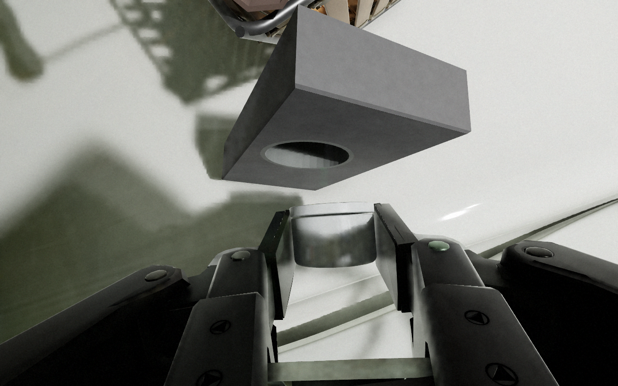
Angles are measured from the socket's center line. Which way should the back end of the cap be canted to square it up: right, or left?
It should be canted left.

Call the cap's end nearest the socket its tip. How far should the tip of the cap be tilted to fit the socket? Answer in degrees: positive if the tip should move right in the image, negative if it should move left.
+4.5°

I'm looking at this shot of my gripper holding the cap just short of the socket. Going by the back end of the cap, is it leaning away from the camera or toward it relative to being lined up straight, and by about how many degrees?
Away from the camera, 4.7°

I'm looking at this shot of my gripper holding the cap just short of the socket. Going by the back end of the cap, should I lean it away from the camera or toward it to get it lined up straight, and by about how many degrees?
Toward the camera, 4.7°

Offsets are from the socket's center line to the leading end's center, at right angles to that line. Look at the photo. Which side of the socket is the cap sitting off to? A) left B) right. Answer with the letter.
B

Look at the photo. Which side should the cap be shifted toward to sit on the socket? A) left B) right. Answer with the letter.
A

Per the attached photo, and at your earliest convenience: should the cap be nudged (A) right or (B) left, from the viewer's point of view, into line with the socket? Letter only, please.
B
